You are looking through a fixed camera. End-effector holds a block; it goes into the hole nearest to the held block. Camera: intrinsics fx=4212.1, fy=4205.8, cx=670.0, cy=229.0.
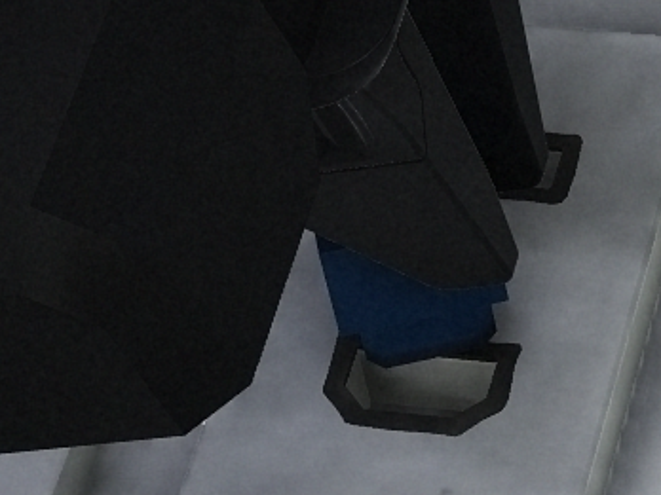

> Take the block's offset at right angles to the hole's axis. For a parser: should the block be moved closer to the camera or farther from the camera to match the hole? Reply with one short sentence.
It should be moved closer to the camera.
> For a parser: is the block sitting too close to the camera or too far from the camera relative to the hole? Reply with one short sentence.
It is too far from the camera.
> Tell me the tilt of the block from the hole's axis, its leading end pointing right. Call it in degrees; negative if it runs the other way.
0
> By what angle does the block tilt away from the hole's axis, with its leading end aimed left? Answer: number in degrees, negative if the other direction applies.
0
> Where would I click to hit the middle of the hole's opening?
(417, 381)
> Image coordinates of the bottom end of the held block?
(429, 334)
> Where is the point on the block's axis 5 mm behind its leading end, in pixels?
(423, 308)
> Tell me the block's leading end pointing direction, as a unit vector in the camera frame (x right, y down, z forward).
[0.11, 0.65, 0.75]
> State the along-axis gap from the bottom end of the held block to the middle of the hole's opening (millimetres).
1 mm
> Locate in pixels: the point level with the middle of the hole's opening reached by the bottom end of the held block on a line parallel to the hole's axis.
(430, 338)
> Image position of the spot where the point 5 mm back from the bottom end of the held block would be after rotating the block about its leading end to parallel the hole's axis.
(423, 308)
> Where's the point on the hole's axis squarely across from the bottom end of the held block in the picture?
(416, 377)
